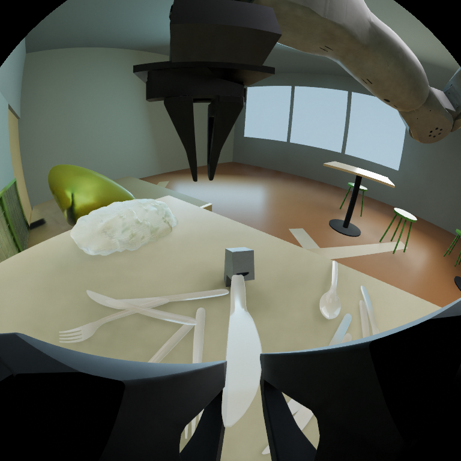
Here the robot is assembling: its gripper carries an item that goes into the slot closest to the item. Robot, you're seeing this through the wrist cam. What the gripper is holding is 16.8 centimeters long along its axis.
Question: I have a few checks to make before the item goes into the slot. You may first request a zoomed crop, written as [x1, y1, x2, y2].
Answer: [190, 230, 290, 330]
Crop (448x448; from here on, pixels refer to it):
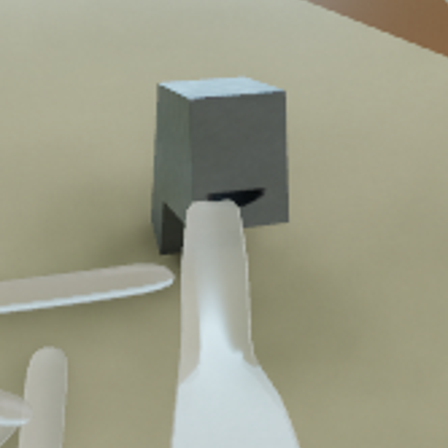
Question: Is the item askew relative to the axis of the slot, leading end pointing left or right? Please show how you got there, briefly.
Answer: Leading end at (212, 202)
50 mm back along its center line: (217, 276)
If it were straight, that would be at (286, 265)
The difference has a component of 67.0 px left
At about 5.26 px/mm, that's 67.0 / 5.26 = 12.7 mm
Its back end leans asin(12.7 / 50) = 15° that way, so its leading end points right
Answer: Right
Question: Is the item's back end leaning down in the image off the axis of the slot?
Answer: Yes
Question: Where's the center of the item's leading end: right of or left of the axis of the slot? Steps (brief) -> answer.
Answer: Leading end at (212, 202), slot at (236, 199)
Gap along the axis ≈ 10.3 mm
Pushed straight in, it lands at (201, 192)
Its miss has a component of 35.2 px left
Scale that way ≈ 3.88 px/mm
Offset = 35.2 / 3.88 = 9.1 mm
Answer: Left
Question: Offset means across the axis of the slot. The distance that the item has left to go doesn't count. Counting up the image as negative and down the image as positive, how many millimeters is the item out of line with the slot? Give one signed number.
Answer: -2.2 mm
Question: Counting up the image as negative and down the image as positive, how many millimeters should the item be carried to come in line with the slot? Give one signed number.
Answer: +2.2 mm
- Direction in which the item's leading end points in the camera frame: [0.02, -0.05, 1.00]
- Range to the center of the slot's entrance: 22.1 cm
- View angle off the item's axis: 16°
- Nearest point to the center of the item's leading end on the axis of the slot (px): (249, 208)
